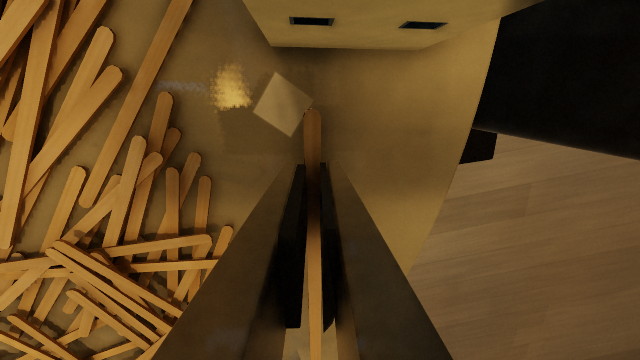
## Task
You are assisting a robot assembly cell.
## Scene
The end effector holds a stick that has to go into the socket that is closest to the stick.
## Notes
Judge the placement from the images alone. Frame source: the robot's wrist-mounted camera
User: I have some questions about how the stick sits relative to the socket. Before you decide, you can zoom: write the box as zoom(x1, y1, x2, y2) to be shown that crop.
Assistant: zoom(150, 0, 400, 250)
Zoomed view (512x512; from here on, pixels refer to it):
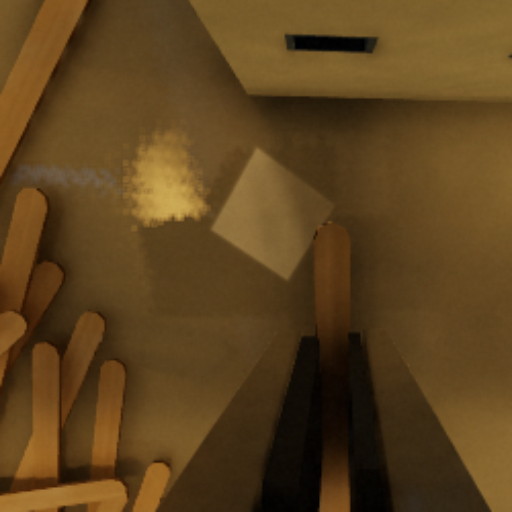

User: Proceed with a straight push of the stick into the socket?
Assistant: No. Roll the stick 9° counterclockwise, as seen from its rear end. Then guide it straight in.
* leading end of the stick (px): (331, 221)
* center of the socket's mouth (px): (330, 44)
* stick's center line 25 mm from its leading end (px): (333, 375)
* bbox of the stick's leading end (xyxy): [315, 220, 346, 221]
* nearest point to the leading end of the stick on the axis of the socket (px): (331, 221)
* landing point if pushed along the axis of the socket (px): (330, 45)
